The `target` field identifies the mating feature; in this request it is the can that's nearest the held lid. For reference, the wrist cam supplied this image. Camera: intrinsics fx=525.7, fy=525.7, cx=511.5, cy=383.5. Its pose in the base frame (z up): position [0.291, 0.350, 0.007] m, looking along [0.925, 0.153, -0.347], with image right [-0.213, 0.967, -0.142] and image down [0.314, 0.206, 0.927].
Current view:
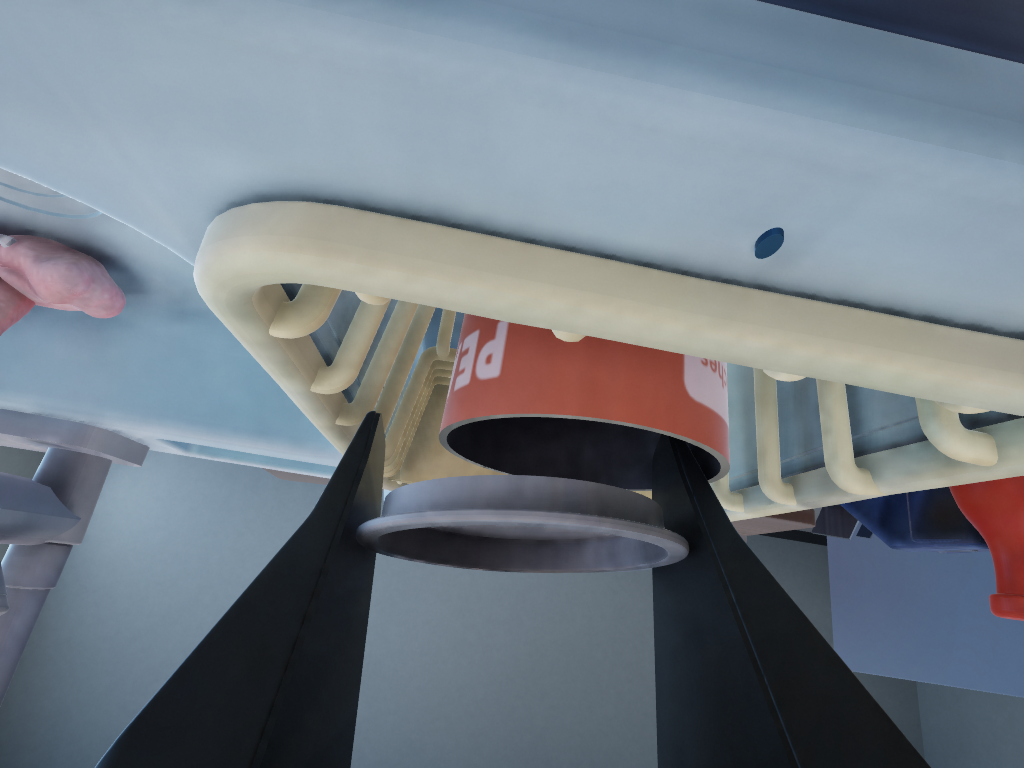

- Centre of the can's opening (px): (578, 458)
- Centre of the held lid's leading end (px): (522, 512)
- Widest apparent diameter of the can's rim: 275 px
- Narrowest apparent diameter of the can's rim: 65 px
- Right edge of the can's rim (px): (715, 476)
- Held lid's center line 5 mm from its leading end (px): (521, 536)
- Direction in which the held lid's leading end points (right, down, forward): [0.04, -0.90, 0.44]
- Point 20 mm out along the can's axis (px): (568, 552)
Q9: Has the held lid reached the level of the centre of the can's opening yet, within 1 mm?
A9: No
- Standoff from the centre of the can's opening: 13 mm
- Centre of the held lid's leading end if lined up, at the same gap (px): (572, 519)
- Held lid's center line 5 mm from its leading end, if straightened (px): (519, 536)
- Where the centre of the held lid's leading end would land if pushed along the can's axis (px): (530, 452)
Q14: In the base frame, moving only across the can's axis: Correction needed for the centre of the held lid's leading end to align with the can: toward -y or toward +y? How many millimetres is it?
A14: 10 mm +y
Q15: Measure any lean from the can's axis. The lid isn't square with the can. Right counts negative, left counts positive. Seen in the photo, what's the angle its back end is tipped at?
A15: -6°
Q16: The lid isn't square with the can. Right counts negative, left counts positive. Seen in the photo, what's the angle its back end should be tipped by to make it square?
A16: 6°
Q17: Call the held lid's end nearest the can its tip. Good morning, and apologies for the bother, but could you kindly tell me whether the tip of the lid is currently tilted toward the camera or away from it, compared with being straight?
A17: Away
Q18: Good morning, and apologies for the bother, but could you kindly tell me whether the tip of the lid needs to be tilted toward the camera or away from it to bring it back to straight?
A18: Toward
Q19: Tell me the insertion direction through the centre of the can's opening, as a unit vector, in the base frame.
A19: [0.00, 0.00, -1.00]
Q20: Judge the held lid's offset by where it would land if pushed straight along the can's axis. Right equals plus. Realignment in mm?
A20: 11 mm
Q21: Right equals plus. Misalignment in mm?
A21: -11 mm
